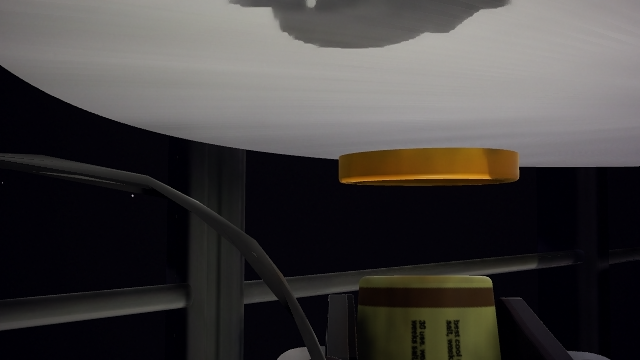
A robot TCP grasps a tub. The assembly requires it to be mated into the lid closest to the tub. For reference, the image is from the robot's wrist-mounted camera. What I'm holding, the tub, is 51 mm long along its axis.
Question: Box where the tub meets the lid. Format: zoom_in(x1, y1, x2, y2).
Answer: zoom_in(320, 100, 580, 360)
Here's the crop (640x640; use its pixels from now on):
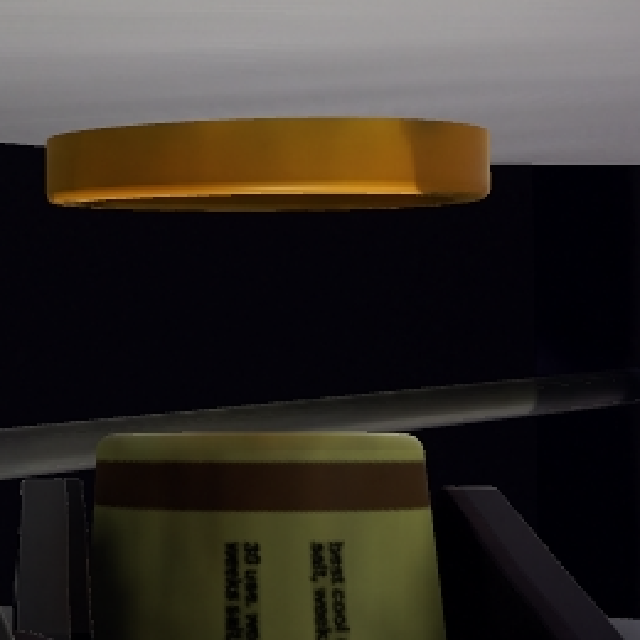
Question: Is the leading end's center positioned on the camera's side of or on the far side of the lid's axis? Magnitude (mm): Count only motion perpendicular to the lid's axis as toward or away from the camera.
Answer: Hard to tell from this view: probably between 18.0 mm to the camera's side and 9.0 mm to the far side. I'd look again from closer, or from another side.
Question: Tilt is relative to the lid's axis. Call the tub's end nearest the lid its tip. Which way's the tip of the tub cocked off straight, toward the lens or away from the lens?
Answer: Away
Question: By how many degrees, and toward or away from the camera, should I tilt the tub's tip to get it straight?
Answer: 7.3 degrees, toward the camera.
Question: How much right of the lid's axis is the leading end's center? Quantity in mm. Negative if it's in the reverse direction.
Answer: -0.8
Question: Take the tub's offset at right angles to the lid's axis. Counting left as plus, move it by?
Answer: -0.8 mm
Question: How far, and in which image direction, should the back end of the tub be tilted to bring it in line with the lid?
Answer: 1.8° to the left
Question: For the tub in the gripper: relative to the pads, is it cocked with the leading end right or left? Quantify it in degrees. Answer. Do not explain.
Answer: Left, 0.8°
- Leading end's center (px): (256, 433)
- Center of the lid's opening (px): (261, 201)
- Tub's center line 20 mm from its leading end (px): (262, 609)
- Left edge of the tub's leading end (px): (97, 434)
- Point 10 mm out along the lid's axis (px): (262, 287)
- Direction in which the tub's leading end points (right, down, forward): [0.00, -0.98, 0.18]
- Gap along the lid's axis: 27.2 mm
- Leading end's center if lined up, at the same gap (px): (263, 435)
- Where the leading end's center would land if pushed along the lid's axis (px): (254, 202)
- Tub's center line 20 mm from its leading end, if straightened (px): (257, 605)
